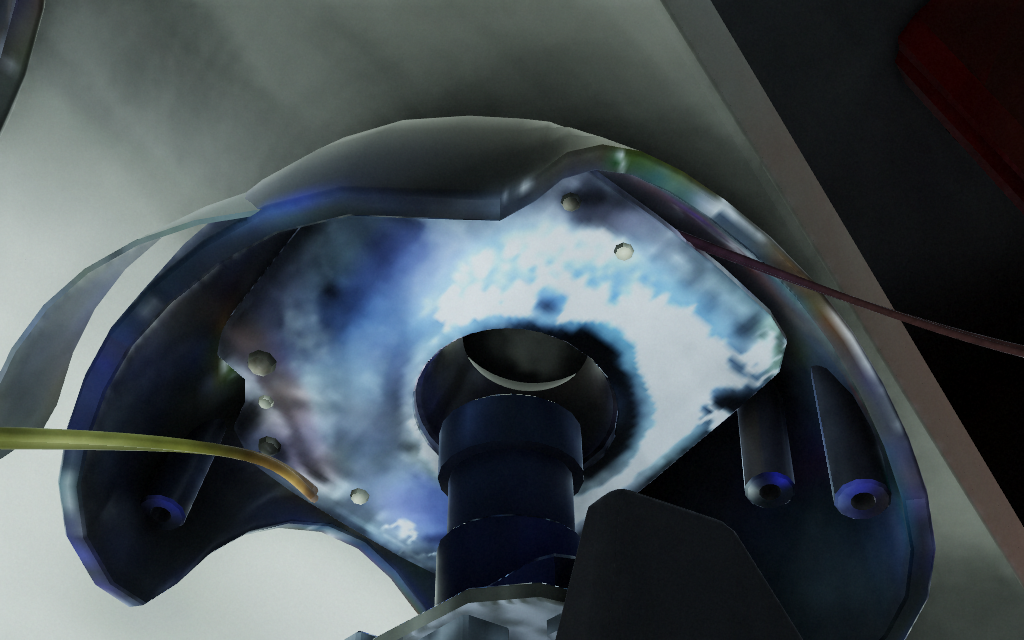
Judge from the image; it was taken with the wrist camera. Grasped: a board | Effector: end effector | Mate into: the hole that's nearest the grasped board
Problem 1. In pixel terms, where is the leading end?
(510, 431)
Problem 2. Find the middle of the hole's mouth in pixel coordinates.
(515, 412)
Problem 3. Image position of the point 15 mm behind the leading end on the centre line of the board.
(511, 550)
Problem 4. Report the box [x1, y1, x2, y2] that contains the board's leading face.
[440, 391, 580, 468]
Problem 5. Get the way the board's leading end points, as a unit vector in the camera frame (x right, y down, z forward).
[-0.01, -0.78, 0.63]
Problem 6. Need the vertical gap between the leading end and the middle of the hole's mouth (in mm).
3
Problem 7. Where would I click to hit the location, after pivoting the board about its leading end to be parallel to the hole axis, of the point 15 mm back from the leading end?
(496, 526)
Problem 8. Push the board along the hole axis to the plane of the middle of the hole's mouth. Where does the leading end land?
(513, 412)
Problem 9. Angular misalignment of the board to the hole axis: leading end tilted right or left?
Left
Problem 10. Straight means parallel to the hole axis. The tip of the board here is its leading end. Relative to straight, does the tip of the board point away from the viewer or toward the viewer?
toward
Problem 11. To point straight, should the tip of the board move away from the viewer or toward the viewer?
away
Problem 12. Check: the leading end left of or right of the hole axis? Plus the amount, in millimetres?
0 mm
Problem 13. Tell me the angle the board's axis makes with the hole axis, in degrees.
16.7
